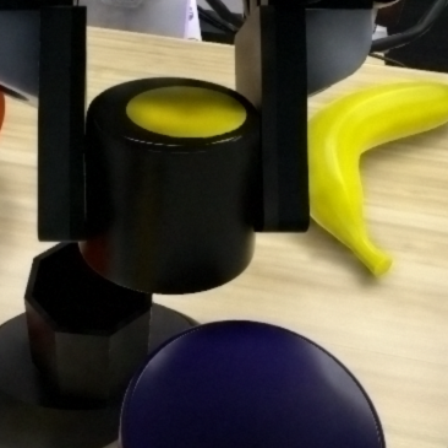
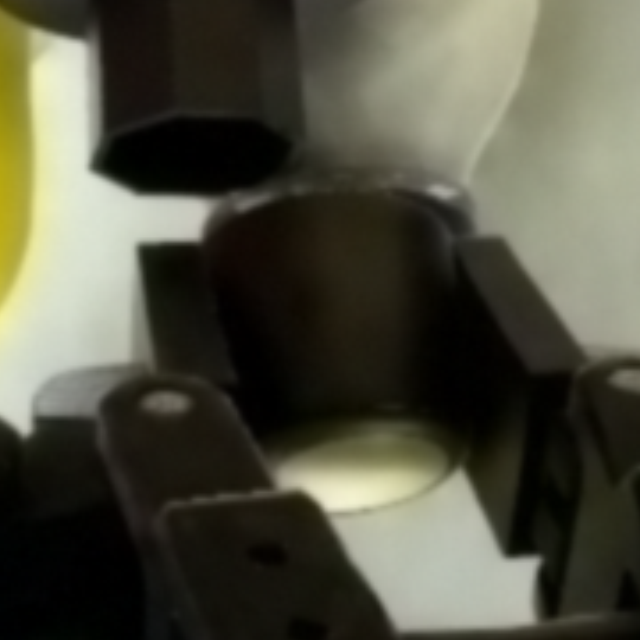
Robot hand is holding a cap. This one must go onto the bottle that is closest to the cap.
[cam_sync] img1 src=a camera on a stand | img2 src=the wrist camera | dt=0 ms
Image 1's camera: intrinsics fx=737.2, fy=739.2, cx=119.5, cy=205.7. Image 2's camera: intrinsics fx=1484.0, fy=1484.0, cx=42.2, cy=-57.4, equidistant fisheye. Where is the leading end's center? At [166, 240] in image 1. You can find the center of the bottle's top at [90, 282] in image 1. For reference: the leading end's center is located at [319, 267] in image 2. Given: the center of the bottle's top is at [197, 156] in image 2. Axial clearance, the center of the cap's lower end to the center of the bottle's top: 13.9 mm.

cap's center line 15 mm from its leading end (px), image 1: [169, 168]
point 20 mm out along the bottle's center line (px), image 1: [89, 211]
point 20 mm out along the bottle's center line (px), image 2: [204, 316]
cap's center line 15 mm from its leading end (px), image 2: [333, 379]
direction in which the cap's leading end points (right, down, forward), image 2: [0.00, -0.70, 0.72]
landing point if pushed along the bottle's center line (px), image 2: [310, 160]
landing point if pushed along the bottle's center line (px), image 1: [161, 287]
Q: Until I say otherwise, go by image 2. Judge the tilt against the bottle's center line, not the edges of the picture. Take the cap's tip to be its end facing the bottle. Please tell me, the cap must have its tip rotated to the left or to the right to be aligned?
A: To the right.
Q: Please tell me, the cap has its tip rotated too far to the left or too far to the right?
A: Too far to the left.
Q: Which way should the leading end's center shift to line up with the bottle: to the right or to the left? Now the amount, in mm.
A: 13.5 mm left
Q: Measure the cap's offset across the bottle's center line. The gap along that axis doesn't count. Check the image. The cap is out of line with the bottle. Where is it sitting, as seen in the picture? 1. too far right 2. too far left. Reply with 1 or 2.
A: 1
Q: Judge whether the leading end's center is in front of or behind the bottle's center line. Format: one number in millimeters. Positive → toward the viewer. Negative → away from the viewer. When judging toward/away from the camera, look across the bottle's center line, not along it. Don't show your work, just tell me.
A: -3.6
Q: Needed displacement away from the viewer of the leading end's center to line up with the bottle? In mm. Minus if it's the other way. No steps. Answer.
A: -3.6
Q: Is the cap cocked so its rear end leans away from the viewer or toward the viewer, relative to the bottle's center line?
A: toward
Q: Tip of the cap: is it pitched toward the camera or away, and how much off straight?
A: Away, 12.8°
